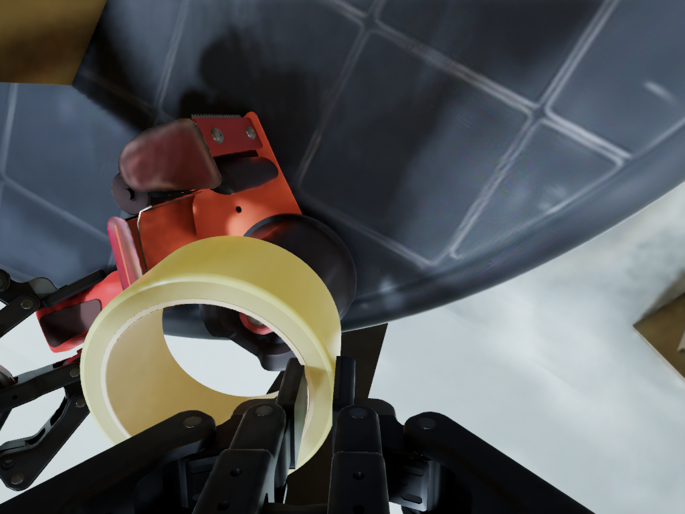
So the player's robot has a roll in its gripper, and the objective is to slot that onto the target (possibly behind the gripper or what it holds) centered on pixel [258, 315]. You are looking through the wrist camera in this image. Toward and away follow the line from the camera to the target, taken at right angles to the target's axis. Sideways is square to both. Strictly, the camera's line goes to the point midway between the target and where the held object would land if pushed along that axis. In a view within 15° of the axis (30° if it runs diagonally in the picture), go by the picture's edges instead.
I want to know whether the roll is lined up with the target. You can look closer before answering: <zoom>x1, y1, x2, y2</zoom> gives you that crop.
<zoom>110, 160, 380, 430</zoom>
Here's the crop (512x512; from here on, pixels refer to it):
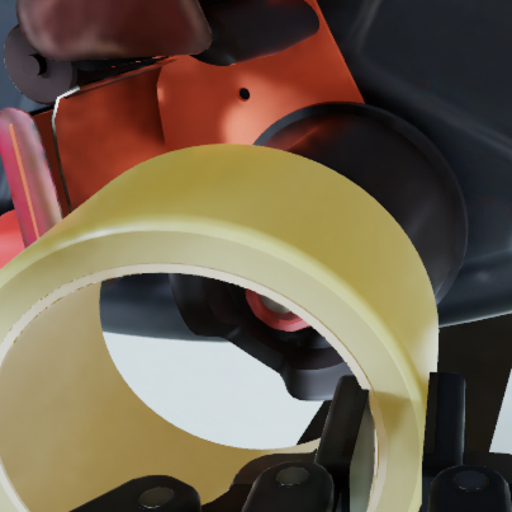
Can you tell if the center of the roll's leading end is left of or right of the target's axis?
Left
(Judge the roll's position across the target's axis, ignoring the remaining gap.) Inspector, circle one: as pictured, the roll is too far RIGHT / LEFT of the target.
Left
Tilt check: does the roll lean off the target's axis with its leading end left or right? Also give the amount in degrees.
9.4 degrees left
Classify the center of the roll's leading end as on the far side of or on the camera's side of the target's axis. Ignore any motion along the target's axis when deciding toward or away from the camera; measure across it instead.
Far side
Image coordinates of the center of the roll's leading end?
(248, 324)
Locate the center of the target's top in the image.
(282, 295)
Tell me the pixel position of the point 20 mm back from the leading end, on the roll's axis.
(226, 367)
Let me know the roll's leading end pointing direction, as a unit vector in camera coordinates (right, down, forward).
[0.02, -0.33, 0.94]
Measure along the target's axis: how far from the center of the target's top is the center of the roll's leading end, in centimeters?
1.3 cm
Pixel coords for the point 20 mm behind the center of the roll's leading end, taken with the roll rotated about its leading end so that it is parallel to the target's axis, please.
(209, 365)
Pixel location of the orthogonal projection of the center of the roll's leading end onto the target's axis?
(262, 316)
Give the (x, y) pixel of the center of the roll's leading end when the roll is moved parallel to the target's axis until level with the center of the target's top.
(268, 303)
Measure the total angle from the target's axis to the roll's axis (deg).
11.9
